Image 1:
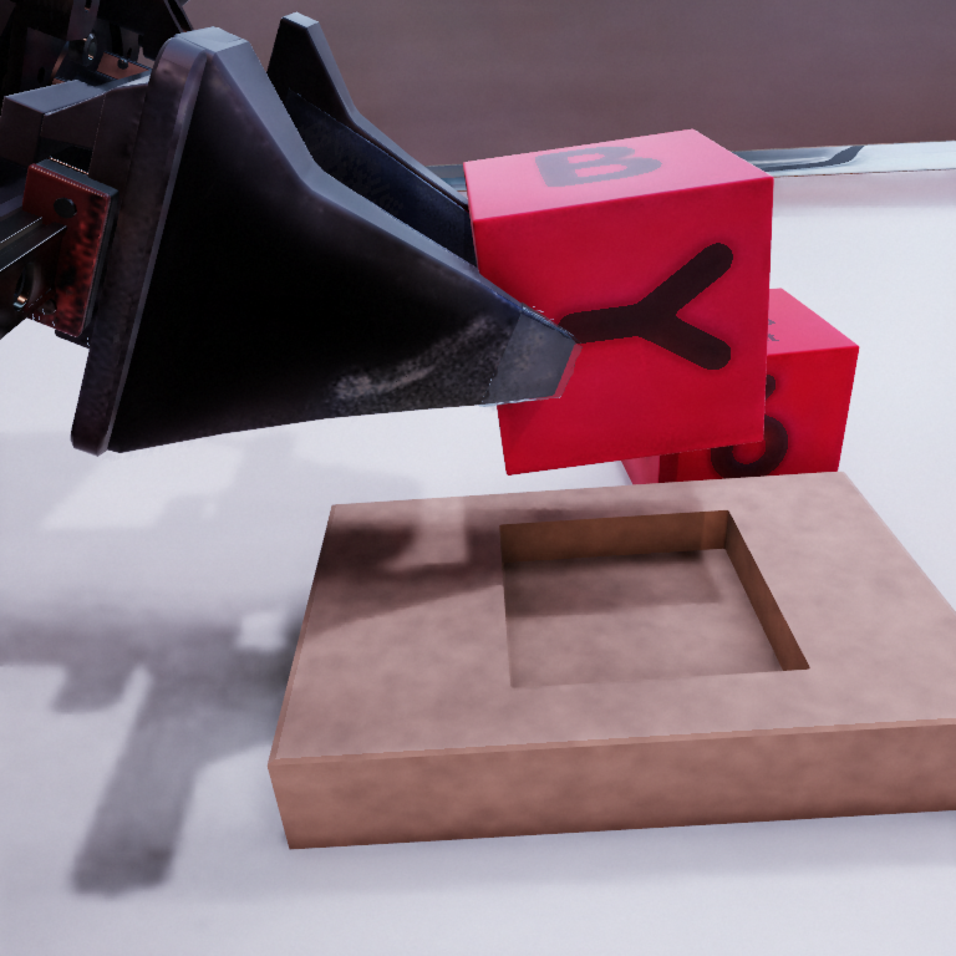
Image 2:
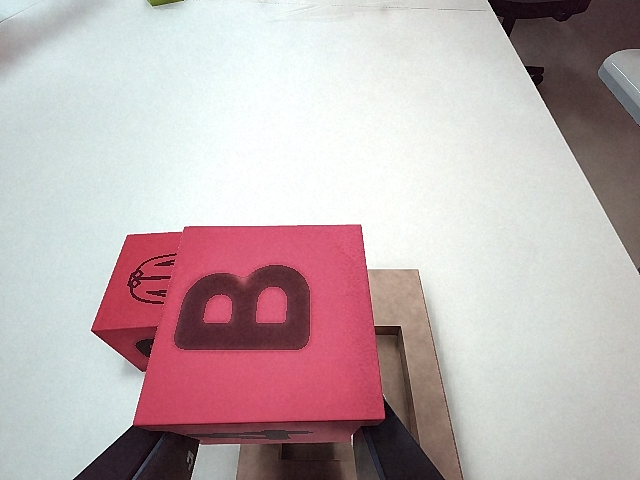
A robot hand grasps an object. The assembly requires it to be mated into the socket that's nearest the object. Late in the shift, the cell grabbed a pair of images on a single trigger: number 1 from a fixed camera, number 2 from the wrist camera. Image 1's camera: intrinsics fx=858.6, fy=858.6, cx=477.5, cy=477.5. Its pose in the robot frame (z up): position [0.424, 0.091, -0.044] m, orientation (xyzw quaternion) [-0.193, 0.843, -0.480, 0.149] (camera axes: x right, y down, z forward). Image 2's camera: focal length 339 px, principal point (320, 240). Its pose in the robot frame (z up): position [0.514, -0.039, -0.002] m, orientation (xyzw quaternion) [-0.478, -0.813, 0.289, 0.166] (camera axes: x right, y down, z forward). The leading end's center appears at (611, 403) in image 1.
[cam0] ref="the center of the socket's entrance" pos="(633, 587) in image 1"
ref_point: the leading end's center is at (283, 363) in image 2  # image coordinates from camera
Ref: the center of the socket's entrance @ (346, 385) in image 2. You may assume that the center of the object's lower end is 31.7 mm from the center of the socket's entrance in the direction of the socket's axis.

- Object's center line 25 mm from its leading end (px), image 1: (605, 294)
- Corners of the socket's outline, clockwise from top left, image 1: (498, 524), (728, 509), (811, 669), (510, 688)
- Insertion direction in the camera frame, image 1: [0.07, 0.87, 0.49]
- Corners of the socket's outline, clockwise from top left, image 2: (287, 325), (401, 325), (422, 460), (278, 460)
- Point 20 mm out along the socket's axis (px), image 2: (349, 370)
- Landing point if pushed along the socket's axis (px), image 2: (290, 388)
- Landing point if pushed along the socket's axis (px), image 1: (609, 524)
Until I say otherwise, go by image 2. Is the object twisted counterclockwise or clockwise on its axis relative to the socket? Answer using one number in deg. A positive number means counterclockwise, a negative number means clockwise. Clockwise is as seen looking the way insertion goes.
1
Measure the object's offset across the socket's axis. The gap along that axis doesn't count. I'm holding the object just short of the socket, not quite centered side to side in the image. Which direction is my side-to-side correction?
Rightward.
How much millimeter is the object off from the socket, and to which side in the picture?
24.8 mm to the left
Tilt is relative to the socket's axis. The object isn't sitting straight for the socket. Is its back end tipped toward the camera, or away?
Toward
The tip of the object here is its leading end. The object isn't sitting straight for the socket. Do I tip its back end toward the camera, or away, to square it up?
Away
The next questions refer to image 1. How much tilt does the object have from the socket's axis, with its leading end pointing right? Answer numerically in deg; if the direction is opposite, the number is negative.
3
